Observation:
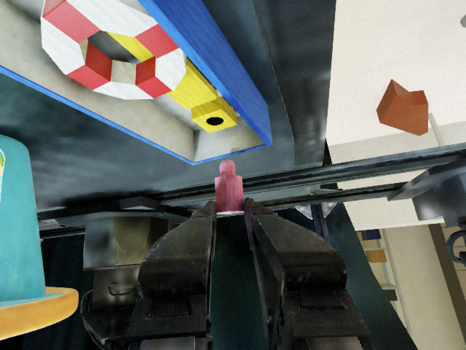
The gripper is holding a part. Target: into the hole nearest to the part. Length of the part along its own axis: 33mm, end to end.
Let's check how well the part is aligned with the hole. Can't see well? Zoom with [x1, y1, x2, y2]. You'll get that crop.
[150, 110, 300, 260]
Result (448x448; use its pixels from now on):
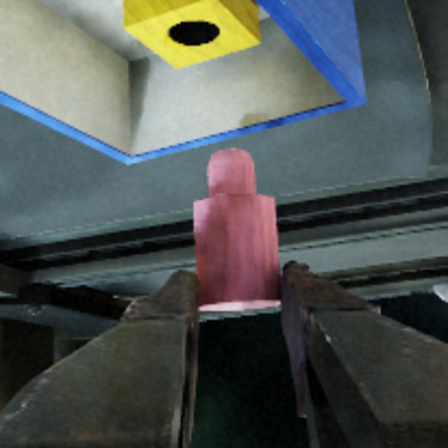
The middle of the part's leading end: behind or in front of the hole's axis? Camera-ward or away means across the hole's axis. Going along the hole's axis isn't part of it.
behind
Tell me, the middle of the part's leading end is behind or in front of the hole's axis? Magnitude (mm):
behind, 8.6 mm
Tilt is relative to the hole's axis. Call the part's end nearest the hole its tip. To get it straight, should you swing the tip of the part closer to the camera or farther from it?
farther
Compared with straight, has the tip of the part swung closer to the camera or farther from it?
closer
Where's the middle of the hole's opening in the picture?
(194, 36)
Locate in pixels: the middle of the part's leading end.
(229, 154)
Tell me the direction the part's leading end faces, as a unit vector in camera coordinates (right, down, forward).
[-0.07, -0.97, 0.25]
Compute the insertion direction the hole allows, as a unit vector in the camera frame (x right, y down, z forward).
[-0.08, -0.95, 0.30]
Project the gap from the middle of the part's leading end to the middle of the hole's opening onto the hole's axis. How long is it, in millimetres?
24.4 mm
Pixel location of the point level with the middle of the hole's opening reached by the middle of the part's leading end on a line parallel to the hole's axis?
(222, 54)
